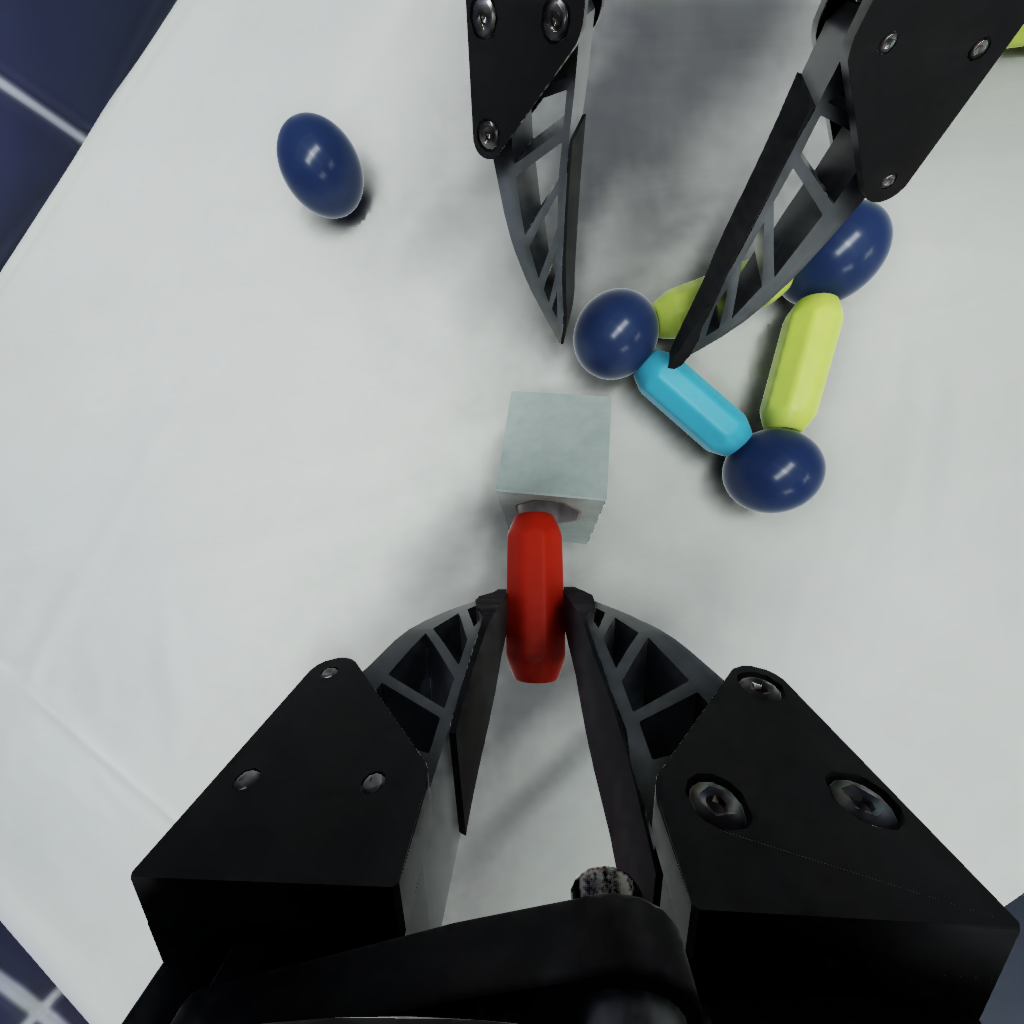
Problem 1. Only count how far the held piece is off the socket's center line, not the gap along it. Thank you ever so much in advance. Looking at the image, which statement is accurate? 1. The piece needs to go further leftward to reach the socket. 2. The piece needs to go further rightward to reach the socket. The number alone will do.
2

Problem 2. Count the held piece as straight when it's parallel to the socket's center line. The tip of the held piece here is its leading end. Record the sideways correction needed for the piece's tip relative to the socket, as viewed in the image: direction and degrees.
Right, 7°

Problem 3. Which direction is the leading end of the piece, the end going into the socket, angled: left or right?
left

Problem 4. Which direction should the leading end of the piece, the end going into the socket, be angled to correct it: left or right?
right

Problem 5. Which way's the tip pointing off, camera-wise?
Toward the camera.

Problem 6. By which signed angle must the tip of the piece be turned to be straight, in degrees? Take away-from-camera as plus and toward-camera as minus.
+5°
